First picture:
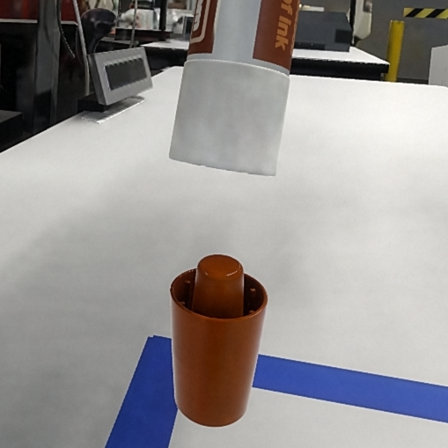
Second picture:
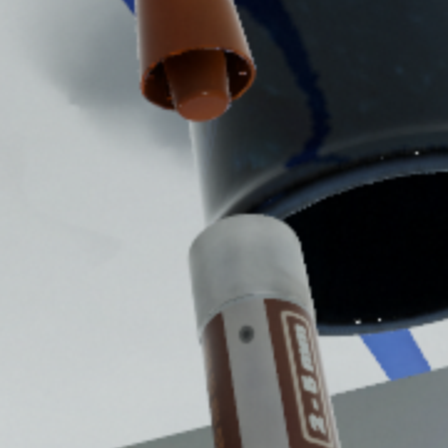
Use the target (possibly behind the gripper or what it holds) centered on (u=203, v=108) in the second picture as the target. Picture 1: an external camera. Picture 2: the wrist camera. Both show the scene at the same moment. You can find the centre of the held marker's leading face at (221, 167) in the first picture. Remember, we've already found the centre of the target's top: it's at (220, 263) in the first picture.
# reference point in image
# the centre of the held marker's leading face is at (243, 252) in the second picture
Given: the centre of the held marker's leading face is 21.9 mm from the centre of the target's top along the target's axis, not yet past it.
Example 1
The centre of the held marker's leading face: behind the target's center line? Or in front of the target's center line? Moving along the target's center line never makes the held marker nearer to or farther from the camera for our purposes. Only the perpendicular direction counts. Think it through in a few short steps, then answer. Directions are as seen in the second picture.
The second picture: leading end at (243, 252), target at (203, 108)
The first picture: leading end at (221, 167), target at (220, 263)
Let g be the gap along the axis, d the offset away from the second picture's camera, and s the offset to the right in the second picture
s ≈ 2.1 mm
In the second picture it looks 23.4 mm out along the axis: 0.84 g + 0.54 d = 23.4
In the first picture it looks 14.9 mm out along the axis: 0.88 g - 0.44 d - 0.15 s = 14.9
Solving: g = 21.9 mm, d = 9.2 mm
So: behind
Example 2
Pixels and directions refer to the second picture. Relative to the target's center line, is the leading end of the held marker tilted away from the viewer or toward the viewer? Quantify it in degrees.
away, 16°
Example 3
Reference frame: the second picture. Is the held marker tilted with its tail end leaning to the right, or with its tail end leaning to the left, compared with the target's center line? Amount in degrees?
0°
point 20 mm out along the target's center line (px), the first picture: (227, 162)
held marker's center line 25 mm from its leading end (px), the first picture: (244, 20)
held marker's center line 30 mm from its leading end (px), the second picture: (270, 406)
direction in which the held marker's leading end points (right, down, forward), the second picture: [-0.05, -0.85, 0.53]
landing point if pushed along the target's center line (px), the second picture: (222, 136)
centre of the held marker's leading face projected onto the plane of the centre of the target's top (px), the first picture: (213, 290)
